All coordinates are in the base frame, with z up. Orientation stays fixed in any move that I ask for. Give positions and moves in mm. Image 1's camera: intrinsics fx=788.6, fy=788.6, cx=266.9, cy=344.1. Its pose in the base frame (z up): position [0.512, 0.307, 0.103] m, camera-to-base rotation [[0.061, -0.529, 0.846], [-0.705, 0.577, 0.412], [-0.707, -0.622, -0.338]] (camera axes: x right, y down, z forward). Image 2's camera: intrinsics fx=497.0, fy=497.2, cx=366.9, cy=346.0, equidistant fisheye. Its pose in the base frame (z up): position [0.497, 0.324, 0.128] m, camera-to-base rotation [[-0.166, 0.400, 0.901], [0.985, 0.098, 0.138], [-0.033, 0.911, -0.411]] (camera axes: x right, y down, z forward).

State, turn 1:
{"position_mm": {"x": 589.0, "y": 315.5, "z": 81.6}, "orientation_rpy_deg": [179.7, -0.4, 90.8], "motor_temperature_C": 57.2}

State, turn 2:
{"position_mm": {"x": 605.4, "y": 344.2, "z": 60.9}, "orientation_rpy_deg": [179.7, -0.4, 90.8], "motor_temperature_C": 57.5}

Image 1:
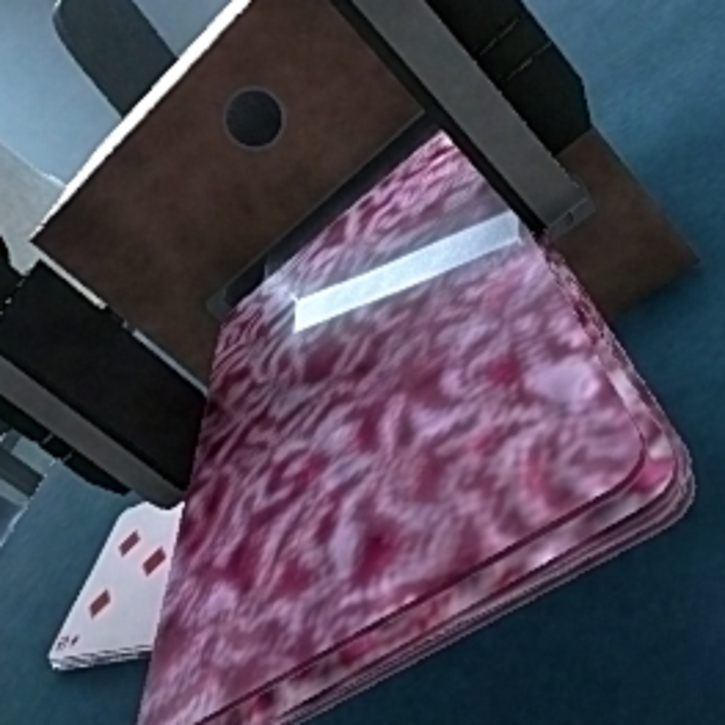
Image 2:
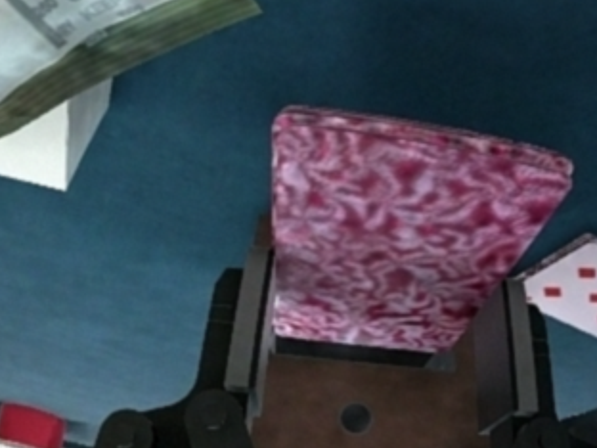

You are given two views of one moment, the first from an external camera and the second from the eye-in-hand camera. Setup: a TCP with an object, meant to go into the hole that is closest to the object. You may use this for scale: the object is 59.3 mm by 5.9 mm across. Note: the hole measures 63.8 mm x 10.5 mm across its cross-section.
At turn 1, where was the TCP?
{"x": 589.0, "y": 315.5, "z": 81.6}
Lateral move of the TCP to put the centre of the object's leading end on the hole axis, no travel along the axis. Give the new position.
{"x": 605.4, "y": 345.1, "z": 58.2}
